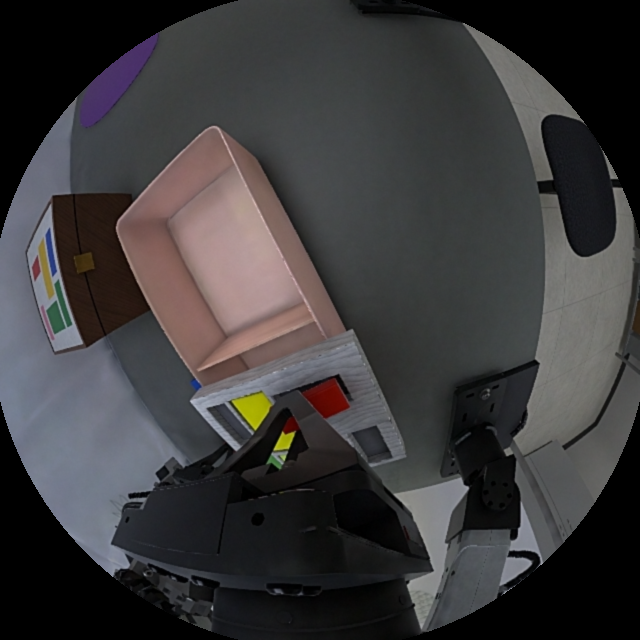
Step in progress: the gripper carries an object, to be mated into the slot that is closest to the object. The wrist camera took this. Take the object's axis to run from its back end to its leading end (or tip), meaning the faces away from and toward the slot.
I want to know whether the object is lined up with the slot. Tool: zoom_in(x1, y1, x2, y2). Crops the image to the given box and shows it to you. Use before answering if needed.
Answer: zoom_in(230, 300, 370, 440)
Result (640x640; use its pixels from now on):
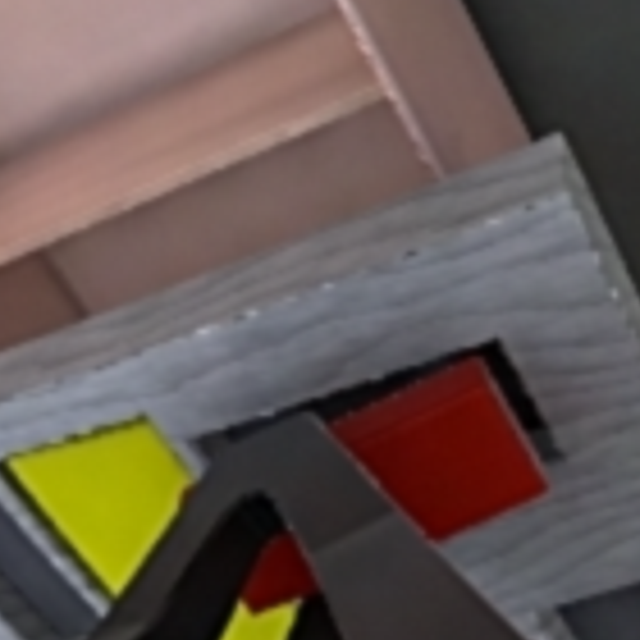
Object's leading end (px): (359, 477)
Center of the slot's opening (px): (371, 454)
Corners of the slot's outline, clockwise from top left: (186, 440), (496, 337), (565, 460), (268, 545)
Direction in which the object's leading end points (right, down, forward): [-0.07, -0.26, 0.96]
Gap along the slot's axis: 5.2 mm
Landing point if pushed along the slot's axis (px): (364, 451)
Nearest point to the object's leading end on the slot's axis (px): (366, 480)

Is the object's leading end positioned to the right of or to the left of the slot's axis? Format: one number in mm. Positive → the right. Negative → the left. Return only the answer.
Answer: -0.9

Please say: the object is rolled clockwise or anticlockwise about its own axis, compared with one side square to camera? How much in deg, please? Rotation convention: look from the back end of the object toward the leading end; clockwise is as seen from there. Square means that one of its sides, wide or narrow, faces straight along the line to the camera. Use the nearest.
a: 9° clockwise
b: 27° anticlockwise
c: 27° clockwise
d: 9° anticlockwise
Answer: b

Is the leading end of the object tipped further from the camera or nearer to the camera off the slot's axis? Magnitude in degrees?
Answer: 9° further

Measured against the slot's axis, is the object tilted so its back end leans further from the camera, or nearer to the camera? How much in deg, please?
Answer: 9° nearer

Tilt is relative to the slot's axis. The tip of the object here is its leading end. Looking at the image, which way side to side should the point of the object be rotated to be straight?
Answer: Right
